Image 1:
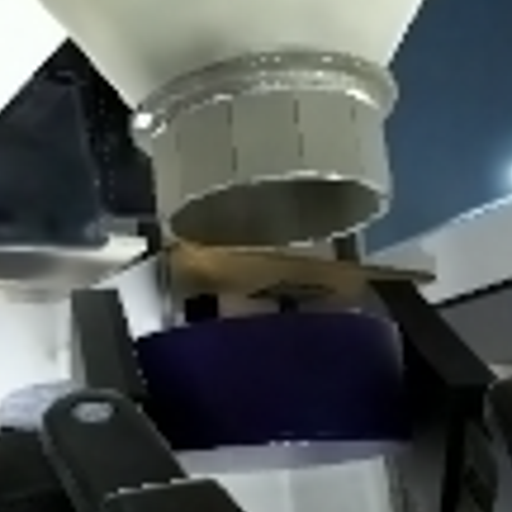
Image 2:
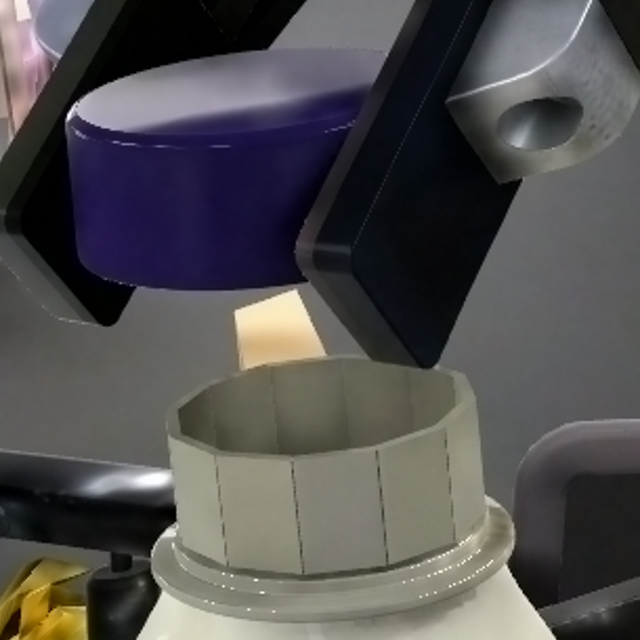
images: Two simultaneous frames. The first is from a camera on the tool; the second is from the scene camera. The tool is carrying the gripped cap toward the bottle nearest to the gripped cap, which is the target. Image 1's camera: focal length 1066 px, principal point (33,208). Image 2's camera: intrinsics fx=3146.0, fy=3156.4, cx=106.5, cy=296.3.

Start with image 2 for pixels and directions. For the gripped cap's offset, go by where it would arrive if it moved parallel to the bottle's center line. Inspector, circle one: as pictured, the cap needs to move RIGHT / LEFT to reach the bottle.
Right
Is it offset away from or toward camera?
Away
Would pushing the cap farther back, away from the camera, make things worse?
Yes
